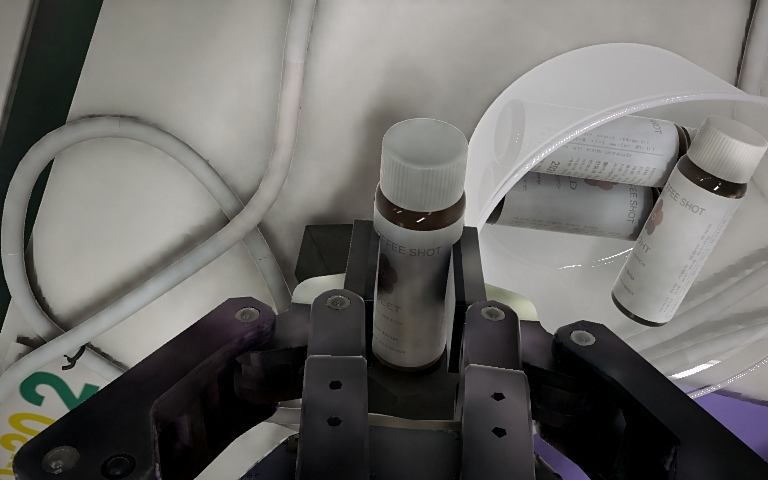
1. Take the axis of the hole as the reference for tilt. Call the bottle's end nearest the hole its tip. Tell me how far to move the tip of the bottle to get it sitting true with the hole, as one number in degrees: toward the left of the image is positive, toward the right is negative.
9.3°
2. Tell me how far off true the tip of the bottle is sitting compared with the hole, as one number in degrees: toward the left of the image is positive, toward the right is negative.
-9.3°
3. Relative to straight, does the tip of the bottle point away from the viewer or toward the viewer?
away
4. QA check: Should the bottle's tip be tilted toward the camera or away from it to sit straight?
The tip should be tilted 11.8° toward the camera.
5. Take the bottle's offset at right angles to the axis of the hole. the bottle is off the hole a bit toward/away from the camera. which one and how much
toward, 4.3 mm
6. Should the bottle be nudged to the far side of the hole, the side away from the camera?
Yes
